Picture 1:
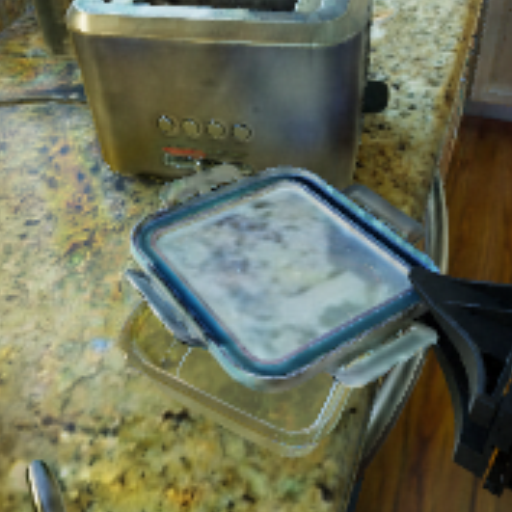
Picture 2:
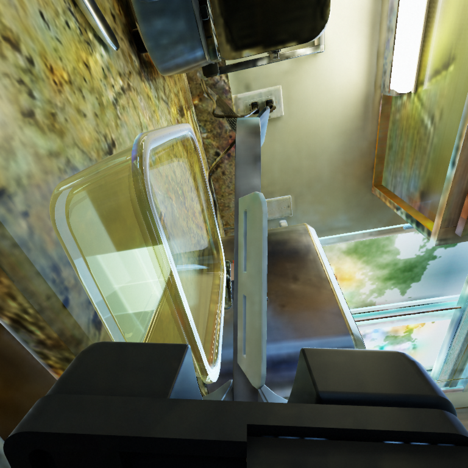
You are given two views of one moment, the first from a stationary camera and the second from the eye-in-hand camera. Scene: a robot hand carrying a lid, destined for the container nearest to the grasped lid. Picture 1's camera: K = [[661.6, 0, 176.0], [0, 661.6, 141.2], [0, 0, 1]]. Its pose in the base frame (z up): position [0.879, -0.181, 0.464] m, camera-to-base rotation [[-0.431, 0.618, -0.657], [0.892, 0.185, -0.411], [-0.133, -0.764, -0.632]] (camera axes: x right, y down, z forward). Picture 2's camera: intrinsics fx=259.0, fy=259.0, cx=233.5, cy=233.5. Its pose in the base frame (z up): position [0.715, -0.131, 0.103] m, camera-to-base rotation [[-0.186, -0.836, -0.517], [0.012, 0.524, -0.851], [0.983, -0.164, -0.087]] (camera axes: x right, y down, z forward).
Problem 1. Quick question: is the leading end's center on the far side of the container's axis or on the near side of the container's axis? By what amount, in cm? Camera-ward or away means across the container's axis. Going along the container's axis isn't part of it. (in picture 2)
Hard to tell from this view: somewhere between 0.20 cm to the near side and 0.80 cm to the far side. A closer look or another angle would help.

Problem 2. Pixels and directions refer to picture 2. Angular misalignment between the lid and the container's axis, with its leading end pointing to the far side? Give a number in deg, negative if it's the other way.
-3

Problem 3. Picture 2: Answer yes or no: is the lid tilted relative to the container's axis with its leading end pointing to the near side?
yes

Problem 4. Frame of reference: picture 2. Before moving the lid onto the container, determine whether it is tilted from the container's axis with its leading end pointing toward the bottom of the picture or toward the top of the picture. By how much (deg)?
up, 10°
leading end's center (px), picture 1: x=278, y=265
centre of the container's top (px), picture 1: x=256, y=308
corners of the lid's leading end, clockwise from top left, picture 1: x=116, y=239, x=293, y=170, x=458, y=294, x=256, y=410
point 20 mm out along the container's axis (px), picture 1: x=255, y=291
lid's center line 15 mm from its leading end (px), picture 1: x=280, y=249
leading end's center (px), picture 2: x=239, y=261
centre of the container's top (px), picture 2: x=203, y=234
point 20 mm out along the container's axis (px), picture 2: x=228, y=230
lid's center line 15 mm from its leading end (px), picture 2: x=258, y=261
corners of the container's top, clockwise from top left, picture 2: x=125, y=139, x=193, y=120, x=226, y=263, x=218, y=404
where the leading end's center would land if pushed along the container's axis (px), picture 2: x=209, y=266
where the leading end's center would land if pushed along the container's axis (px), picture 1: x=279, y=285

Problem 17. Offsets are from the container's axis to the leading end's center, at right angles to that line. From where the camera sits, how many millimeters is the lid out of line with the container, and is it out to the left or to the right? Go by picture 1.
17.8 mm, to the right

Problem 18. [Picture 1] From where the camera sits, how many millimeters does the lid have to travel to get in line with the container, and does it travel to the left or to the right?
17.8 mm, to the left
